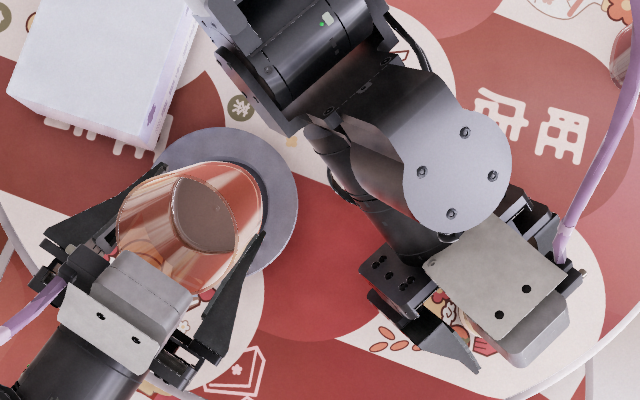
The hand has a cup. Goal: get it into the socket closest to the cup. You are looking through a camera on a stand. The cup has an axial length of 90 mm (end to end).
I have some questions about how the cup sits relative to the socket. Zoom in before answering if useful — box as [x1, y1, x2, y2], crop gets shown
[110, 70, 330, 290]
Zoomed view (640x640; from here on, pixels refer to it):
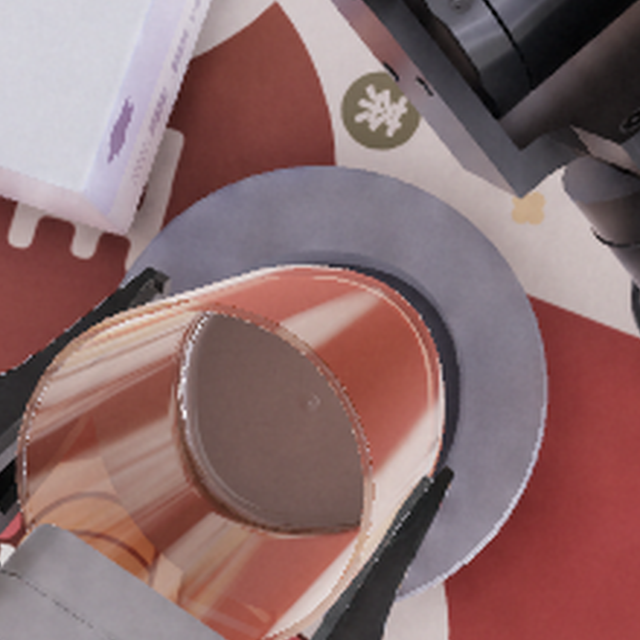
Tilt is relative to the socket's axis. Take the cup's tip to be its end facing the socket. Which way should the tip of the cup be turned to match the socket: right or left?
Left
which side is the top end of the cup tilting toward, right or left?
left
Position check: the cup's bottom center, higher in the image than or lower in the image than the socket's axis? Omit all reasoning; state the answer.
lower
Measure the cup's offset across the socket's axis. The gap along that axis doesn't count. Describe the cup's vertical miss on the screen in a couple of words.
Too far down
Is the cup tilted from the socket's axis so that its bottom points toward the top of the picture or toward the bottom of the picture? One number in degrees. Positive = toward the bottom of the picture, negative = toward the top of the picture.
-15
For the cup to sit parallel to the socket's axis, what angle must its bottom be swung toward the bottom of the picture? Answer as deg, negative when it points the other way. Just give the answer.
15
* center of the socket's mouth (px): (321, 388)
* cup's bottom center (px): (311, 400)
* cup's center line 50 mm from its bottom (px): (251, 442)
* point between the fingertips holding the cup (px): (298, 381)
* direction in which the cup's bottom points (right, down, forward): [0.10, -0.16, 0.98]
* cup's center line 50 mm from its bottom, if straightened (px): (292, 380)
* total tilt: 18 degrees
